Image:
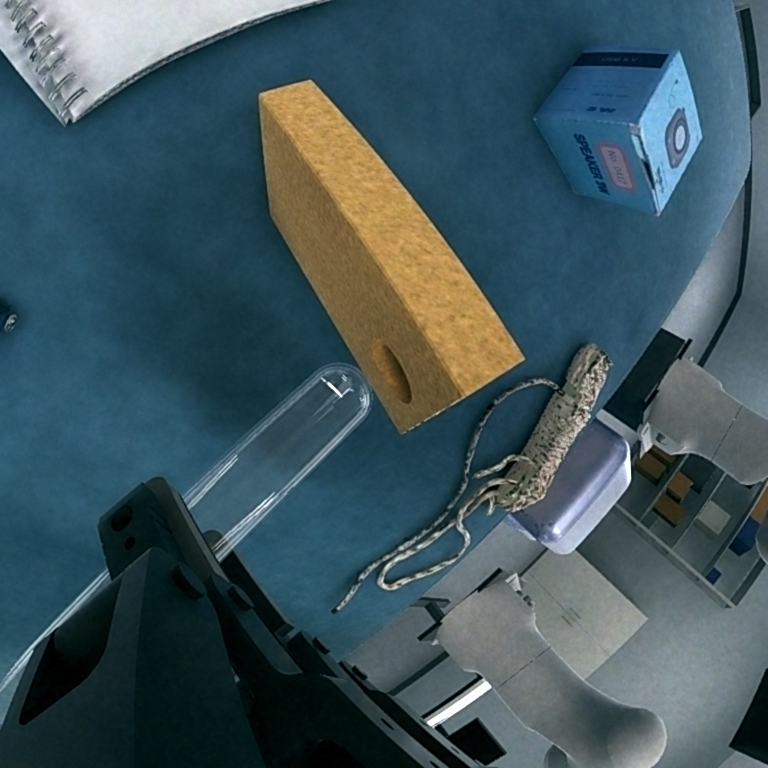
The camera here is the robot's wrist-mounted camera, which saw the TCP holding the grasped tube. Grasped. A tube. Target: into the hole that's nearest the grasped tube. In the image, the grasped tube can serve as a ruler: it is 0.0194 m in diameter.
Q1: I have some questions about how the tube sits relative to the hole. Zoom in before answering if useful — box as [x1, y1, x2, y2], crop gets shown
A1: [120, 220, 440, 540]
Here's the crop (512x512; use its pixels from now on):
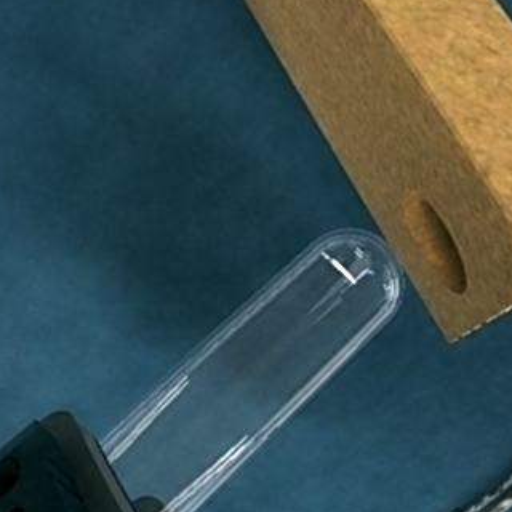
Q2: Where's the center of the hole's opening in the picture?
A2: [433, 242]
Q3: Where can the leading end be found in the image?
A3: [385, 249]
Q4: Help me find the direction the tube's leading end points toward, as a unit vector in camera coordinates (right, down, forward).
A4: [0.63, -0.62, 0.47]
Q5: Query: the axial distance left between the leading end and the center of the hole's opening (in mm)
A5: 7
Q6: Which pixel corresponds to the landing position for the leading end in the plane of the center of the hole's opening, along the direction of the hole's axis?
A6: [418, 231]
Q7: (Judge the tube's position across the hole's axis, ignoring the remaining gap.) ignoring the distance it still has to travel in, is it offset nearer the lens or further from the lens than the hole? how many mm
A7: further from the lens, 5 mm
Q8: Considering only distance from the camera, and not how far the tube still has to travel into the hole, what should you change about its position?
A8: Move it closer to the camera
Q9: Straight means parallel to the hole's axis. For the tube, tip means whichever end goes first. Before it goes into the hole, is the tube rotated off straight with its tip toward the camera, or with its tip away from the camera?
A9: It's rotated with its tip away from the camera.
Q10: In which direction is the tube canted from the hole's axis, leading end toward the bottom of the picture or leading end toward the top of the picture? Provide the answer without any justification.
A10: Up
